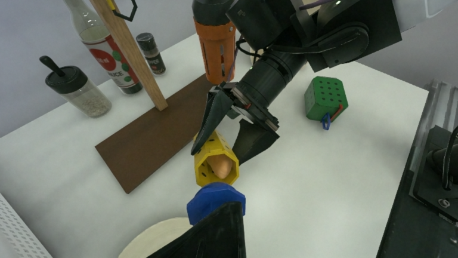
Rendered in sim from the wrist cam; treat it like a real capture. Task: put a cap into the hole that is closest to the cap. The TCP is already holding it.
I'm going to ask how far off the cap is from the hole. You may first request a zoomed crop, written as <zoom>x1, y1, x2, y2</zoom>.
<zoom>180, 130, 280, 230</zoom>
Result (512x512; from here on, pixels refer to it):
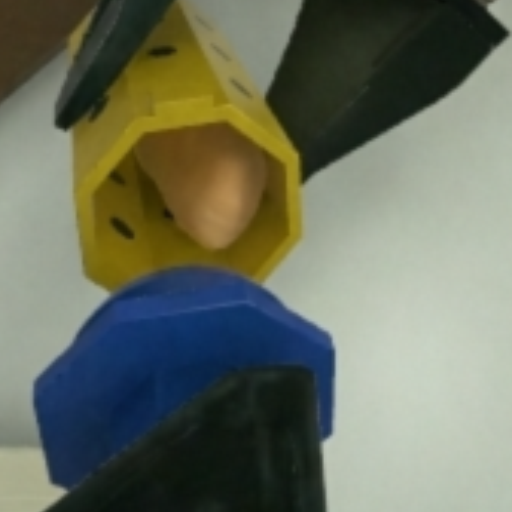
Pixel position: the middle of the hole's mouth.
[192, 216]
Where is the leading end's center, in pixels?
[182, 341]
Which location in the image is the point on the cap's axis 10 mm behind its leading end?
[188, 391]
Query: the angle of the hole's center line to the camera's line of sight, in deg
31 deg
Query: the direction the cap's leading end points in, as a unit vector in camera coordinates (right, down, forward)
[-0.17, -0.43, 0.89]
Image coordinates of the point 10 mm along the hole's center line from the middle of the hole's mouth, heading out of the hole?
[200, 243]
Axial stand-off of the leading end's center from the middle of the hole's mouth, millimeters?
28 mm
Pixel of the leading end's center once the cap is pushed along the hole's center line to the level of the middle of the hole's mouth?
[163, 251]
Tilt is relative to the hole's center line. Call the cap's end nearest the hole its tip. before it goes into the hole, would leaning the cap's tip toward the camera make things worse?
yes
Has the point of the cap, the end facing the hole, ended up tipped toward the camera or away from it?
Toward the camera
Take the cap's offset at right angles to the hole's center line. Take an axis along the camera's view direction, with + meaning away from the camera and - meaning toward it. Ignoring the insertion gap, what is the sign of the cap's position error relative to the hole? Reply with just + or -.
+
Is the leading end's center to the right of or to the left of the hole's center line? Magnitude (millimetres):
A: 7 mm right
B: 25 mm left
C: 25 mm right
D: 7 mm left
D
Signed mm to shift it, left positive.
-7 mm
